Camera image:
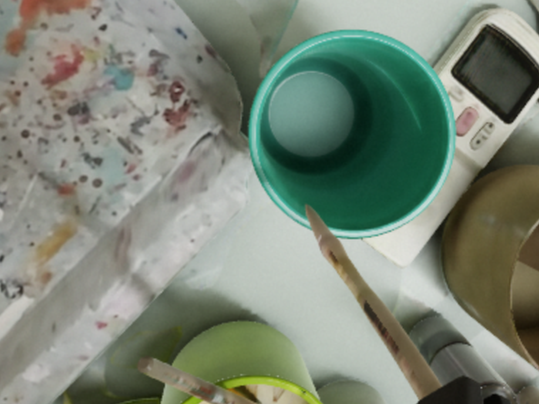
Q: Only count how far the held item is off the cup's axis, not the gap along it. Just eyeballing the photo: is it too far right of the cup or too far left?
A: It's too far left.

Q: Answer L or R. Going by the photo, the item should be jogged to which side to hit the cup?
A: R

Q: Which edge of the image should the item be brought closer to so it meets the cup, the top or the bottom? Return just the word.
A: top

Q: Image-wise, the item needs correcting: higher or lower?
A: Higher
